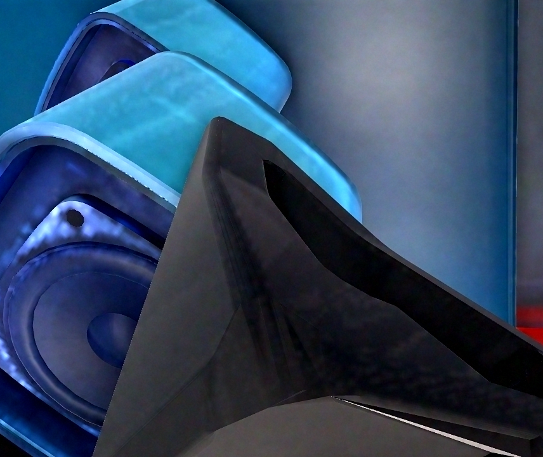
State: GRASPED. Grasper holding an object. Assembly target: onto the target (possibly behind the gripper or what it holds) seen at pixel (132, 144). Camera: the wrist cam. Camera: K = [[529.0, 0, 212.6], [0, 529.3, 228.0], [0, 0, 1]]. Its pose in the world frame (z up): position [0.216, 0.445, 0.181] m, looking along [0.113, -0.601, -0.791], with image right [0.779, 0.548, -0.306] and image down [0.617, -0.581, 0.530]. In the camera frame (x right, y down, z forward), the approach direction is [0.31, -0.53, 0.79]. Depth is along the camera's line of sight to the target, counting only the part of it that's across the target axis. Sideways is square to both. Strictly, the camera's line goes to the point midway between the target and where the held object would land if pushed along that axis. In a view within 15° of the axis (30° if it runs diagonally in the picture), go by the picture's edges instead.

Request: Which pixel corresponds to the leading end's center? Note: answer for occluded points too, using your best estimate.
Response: (199, 212)
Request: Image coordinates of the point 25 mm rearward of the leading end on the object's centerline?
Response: (172, 255)
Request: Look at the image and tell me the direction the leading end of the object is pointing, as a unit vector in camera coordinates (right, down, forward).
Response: [0.24, -0.45, 0.86]
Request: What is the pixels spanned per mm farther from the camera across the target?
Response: 2.3
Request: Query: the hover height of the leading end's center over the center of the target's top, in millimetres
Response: 33.6
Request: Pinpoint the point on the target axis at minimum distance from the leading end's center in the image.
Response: (85, 189)
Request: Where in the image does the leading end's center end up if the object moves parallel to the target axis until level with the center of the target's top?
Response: (231, 161)
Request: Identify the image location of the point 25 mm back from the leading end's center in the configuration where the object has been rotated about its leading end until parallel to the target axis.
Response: (166, 263)
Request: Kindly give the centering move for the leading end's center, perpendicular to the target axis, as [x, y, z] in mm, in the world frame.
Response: [-30.3, -20.1, 0.0]
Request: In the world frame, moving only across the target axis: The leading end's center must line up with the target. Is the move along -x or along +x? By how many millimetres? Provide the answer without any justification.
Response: 30.3 mm -x
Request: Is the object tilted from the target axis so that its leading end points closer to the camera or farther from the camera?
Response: farther
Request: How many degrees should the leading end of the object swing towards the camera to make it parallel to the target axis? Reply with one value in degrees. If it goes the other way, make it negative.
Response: 7
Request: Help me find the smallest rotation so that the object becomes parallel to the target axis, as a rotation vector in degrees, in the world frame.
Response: [7, 0, 0]
